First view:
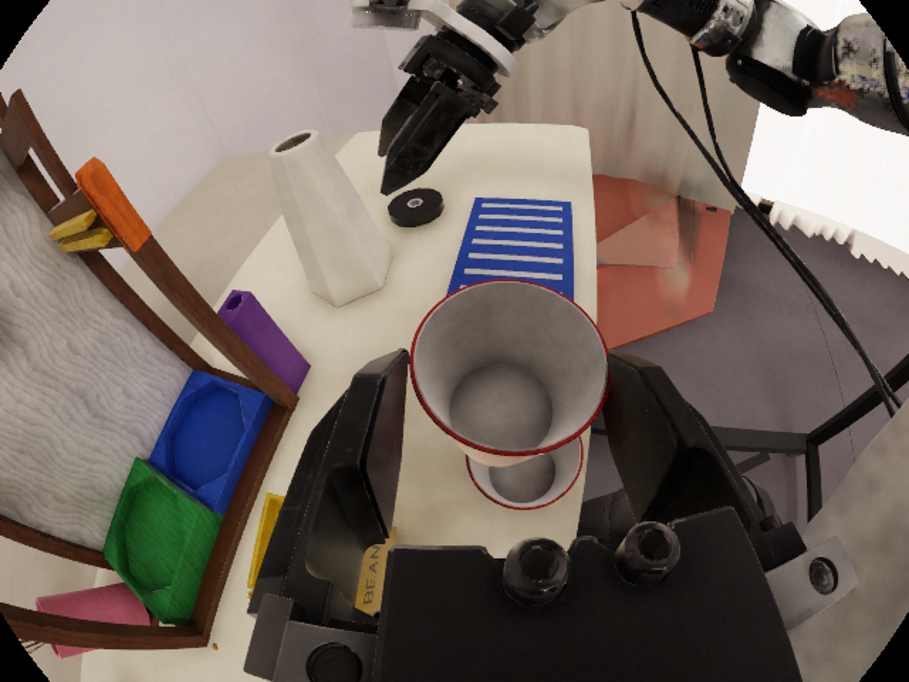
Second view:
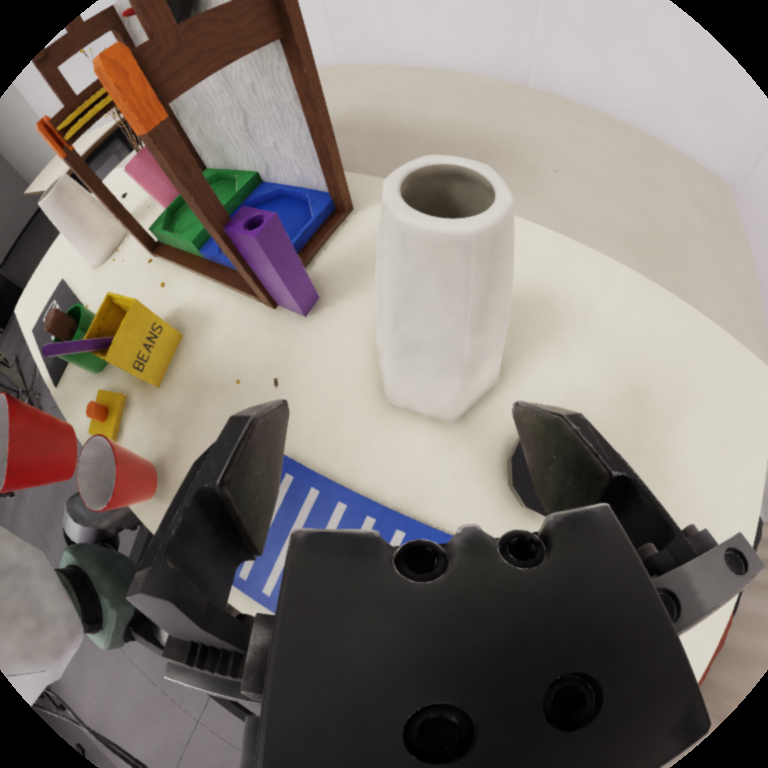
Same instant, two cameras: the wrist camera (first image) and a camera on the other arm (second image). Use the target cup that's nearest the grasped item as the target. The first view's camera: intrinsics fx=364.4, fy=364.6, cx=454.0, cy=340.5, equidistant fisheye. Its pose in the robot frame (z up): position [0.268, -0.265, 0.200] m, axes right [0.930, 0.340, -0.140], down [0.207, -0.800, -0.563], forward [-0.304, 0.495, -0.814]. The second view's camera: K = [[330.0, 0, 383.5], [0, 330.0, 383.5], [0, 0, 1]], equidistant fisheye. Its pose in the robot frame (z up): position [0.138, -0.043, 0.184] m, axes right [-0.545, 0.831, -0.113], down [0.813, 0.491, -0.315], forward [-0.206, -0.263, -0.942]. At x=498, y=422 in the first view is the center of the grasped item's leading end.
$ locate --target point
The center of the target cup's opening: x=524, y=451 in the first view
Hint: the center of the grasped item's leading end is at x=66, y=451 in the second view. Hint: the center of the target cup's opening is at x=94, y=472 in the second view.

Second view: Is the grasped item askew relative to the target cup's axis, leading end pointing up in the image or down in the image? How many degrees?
Up, 6°
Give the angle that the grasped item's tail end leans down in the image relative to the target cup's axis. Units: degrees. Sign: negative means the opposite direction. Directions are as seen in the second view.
6
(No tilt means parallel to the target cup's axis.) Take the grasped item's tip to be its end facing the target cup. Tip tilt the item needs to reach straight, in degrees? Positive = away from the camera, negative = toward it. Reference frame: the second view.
+3°
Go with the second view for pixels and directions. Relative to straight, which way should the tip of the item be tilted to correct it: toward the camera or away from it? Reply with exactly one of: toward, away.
away
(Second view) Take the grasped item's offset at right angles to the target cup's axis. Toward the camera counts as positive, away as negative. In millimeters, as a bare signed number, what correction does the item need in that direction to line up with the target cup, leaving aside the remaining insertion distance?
-6
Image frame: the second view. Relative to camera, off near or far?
Near
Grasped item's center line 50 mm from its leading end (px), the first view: x=512, y=354
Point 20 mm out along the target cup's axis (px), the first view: x=526, y=437
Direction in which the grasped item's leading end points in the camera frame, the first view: [0.03, 0.55, 0.84]
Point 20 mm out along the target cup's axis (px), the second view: x=72, y=468
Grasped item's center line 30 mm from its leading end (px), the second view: x=26, y=446
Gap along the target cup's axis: 30 mm
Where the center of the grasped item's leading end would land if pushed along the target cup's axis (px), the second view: x=100, y=459
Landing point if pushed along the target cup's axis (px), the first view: x=500, y=446
